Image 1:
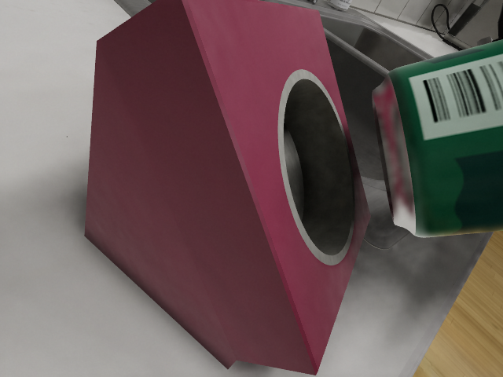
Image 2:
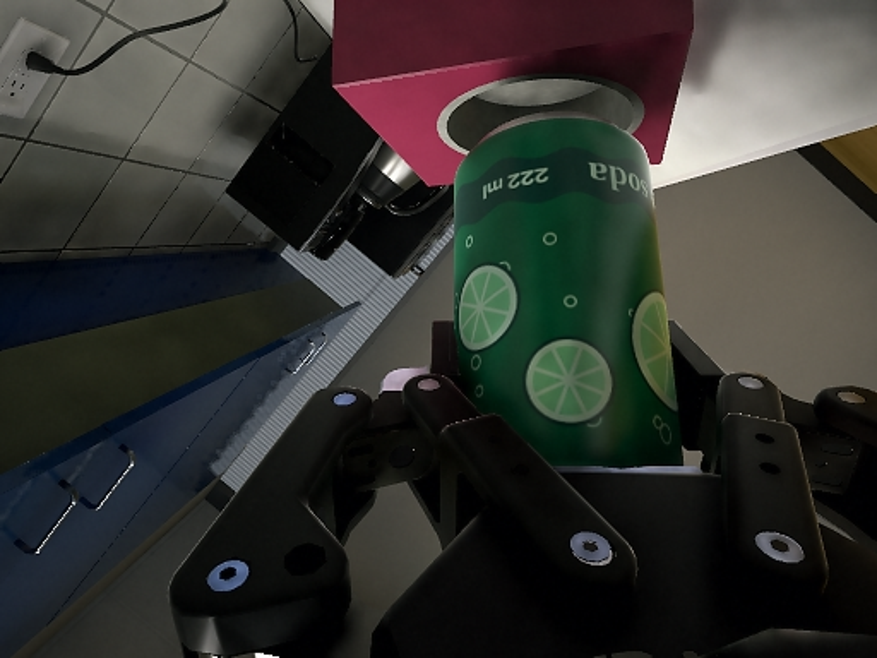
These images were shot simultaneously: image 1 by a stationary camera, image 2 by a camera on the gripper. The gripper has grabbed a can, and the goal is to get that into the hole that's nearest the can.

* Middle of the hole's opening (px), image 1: (325, 166)
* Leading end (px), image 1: (382, 158)
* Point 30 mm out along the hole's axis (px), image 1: (420, 149)
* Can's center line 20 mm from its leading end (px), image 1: (445, 147)
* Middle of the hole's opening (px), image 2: (537, 126)
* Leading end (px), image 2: (547, 160)
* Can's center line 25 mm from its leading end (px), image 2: (551, 233)
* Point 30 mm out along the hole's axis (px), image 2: (538, 214)
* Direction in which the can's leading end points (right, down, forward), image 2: [0.01, -0.96, 0.29]
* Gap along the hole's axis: 17 mm
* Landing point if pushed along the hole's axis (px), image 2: (546, 108)
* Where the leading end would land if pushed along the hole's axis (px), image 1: (336, 166)

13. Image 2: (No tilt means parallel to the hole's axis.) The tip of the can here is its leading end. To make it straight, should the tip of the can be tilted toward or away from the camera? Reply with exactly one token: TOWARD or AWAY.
TOWARD

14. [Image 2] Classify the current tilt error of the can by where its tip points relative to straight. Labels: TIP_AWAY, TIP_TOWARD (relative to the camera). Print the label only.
TIP_AWAY

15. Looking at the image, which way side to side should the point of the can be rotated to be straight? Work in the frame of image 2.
Right

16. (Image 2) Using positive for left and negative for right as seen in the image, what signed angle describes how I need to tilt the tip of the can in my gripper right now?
-2°

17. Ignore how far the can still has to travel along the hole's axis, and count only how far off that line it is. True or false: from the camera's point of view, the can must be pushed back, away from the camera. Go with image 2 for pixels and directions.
True

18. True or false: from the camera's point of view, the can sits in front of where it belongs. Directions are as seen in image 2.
True

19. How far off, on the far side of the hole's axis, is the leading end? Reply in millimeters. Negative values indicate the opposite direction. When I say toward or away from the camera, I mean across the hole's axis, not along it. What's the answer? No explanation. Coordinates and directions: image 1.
13

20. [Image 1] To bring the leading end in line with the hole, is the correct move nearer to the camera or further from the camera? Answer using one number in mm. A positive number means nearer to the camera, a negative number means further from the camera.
13
